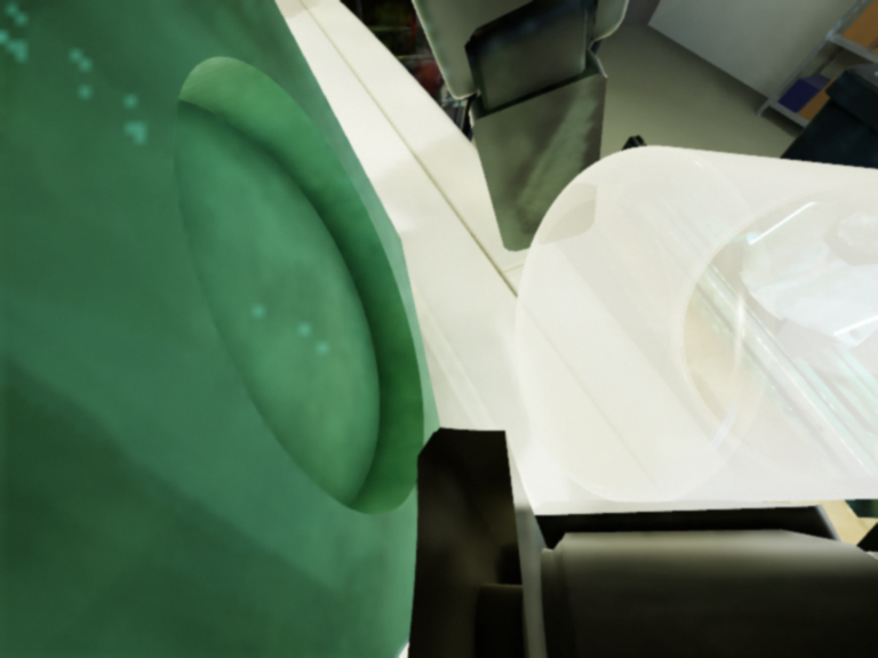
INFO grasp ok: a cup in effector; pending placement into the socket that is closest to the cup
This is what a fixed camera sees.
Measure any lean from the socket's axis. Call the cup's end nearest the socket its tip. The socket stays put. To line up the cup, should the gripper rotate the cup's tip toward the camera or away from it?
Rotate the tip 16° away from the camera.
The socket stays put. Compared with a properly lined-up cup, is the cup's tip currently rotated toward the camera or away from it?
The tip is rotated 16° toward the camera.
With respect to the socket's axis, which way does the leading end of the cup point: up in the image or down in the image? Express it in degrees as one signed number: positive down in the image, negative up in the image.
-19
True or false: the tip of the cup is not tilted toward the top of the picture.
False
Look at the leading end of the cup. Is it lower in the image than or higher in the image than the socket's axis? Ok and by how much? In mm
lower, 16 mm
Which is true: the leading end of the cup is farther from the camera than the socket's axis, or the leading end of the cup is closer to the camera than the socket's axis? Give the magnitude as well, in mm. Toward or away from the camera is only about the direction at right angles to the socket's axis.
farther, 10 mm
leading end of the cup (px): (569, 325)
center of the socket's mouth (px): (360, 296)
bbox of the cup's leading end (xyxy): [511, 151, 728, 498]
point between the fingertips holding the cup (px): (574, 352)
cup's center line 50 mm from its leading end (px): (782, 333)
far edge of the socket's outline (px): (402, 301)
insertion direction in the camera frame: [-0.95, 0.29, 0.12]
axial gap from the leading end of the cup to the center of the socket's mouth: 35 mm
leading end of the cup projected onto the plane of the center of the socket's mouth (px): (400, 373)
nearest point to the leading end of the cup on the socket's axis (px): (559, 232)
